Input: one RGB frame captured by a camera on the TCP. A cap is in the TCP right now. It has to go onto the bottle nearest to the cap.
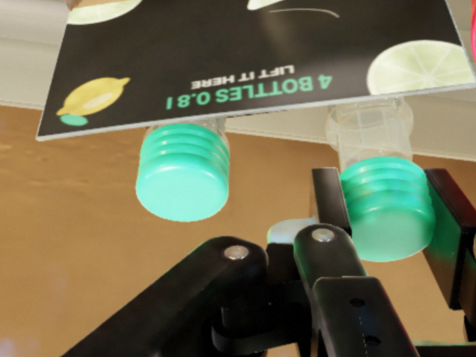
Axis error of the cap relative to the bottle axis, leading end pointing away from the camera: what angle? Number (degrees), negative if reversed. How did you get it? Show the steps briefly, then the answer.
If it were straight, the cap would be seen about 52° from end-on
It's seen about 51° from end-on
Its back end leans 52 - 51 = 1° closer to the camera, so its leading end points farther from the camera
=> 1
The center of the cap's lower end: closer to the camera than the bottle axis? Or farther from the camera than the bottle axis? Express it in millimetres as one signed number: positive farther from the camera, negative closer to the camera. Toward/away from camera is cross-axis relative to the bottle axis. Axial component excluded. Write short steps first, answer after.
Leading end at (379, 186), bottle at (376, 167)
Gap along the axis ≈ 3.8 mm
Pushed straight on, it lands at (377, 175)
Its miss has a component of 7.9 px farther from the camera
Scale that way ≈ 2.32 px/mm
Offset = 7.9 / 2.32 = 3.4 mm
=> 3.4
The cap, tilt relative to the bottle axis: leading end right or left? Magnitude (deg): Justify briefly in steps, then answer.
Leading end at (379, 186)
10 mm back along its center line: (383, 215)
If it were straight, that would be at (384, 215)
The difference has a component of 0.6 px left
At about 3.86 px/mm, that's 0.6 / 3.86 = 0.2 mm
Its back end leans asin(0.2 / 10) = 1° that way, so its leading end points right
=> Right, 1°
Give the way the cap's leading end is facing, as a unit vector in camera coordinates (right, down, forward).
[-0.01, -0.76, 0.65]
